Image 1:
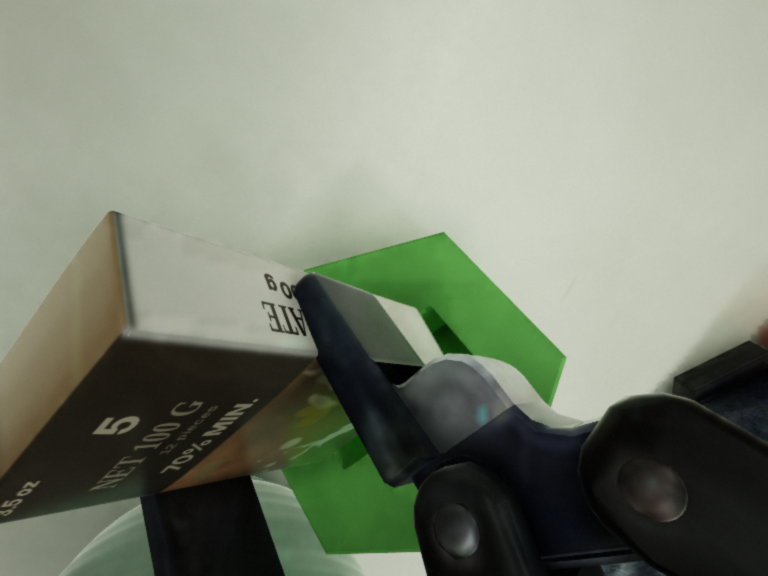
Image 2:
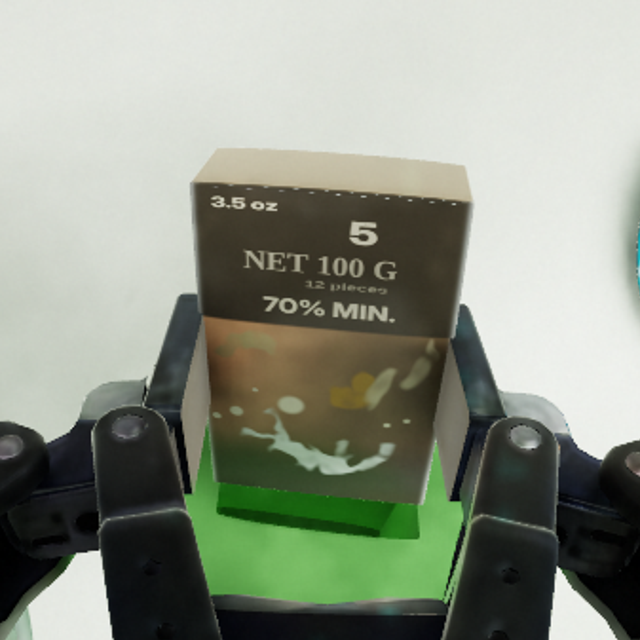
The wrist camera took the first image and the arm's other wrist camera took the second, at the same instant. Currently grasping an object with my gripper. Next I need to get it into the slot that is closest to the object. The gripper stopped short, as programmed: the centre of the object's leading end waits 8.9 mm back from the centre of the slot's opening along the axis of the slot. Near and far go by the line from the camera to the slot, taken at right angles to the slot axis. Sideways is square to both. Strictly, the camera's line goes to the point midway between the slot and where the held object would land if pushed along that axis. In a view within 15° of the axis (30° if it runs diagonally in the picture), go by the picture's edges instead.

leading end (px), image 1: [367, 385]
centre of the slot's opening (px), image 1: [387, 386]
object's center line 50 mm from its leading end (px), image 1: [198, 381]
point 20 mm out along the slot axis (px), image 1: [359, 385]
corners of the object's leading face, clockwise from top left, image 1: [299, 398], [415, 303], [453, 368], [322, 461]
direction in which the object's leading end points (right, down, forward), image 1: [0.57, 0.20, 0.79]
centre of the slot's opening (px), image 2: [321, 492]
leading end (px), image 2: [322, 465]
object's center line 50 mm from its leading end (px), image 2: [331, 284]
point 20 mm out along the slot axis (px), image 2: [341, 445]
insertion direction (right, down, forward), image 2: [-0.19, 0.70, 0.69]
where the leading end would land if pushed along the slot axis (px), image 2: [313, 485]
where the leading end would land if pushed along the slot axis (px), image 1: [378, 385]

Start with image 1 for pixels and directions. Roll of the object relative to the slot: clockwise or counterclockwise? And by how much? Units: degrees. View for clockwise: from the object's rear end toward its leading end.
clockwise, 8°

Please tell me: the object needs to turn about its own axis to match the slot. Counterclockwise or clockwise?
counterclockwise

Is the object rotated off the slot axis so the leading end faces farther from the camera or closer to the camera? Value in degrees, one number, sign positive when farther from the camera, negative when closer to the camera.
-14

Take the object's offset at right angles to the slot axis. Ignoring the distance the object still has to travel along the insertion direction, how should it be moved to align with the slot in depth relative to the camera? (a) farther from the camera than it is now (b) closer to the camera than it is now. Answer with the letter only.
b

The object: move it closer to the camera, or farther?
Closer

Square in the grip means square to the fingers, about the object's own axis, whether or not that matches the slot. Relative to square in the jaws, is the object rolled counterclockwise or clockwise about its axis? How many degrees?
clockwise, 7°
